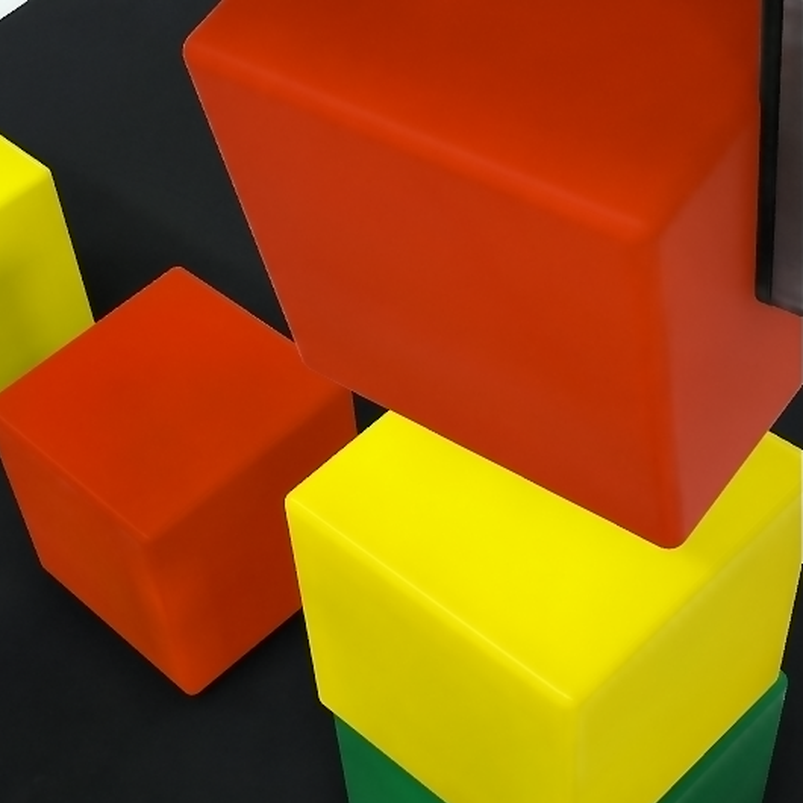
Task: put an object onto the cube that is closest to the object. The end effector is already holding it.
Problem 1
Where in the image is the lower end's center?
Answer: (605, 296)
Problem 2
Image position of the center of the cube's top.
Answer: (547, 477)
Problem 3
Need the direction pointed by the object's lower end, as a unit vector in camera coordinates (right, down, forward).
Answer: [0.27, 0.49, 0.83]
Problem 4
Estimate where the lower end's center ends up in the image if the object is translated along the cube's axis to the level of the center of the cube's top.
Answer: (596, 493)
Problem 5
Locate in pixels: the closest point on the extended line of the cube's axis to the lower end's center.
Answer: (548, 280)
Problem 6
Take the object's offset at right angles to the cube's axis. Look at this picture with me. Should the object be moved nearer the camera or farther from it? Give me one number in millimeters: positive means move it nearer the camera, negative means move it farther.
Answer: -2.6 mm
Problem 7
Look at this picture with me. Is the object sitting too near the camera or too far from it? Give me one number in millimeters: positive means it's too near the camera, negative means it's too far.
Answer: +2.6 mm
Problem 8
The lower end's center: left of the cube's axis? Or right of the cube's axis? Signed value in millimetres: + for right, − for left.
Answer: 6.2
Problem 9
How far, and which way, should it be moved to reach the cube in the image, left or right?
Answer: 6.2 mm left
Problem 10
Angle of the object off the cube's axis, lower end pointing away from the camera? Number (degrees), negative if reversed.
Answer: 8
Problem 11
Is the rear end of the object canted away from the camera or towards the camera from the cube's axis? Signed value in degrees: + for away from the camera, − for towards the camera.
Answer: -8
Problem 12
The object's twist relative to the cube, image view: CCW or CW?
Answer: CCW
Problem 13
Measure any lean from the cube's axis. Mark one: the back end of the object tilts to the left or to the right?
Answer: left
